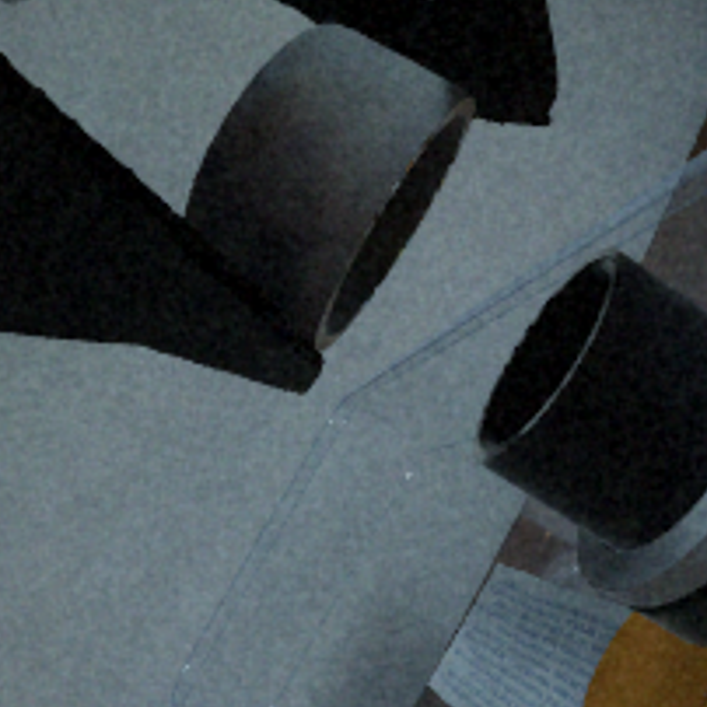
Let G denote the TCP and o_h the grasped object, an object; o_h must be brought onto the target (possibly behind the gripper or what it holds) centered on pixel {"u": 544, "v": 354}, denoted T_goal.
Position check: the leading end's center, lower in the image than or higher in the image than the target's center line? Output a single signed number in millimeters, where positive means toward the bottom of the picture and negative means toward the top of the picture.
-2.5
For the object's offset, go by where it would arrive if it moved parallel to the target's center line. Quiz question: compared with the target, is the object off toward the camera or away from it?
Away from it
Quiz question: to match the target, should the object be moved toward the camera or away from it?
Toward it
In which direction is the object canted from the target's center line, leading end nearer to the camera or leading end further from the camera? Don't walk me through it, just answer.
Nearer
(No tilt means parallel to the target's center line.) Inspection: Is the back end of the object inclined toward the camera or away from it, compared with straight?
The back end is inclined 11° away from the camera.
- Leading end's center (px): x=397, y=226
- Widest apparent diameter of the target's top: 258 px
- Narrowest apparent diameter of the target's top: 66 px
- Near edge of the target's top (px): x=575, y=377
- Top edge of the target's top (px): x=614, y=245
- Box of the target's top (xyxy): [473, 247, 621, 466]
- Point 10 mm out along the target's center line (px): x=448, y=291
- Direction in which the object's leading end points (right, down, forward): [0.84, 0.54, -0.10]
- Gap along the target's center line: 15.7 mm
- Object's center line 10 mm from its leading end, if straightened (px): x=311, y=173
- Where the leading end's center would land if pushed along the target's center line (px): x=528, y=310
